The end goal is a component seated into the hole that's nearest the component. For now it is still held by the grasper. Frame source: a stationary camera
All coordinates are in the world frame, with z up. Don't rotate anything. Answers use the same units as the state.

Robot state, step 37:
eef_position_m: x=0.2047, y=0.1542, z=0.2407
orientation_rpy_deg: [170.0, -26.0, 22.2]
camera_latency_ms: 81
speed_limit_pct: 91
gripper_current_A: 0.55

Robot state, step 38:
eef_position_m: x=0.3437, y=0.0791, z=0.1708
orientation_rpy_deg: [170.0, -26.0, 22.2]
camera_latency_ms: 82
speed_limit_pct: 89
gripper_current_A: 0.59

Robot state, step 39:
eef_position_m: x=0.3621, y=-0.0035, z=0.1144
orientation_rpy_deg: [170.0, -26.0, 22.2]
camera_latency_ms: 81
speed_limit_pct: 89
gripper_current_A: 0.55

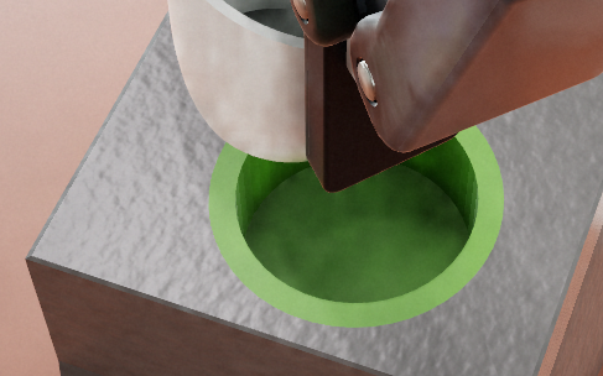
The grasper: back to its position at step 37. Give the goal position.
x=0.2047, y=0.1542, z=0.2407
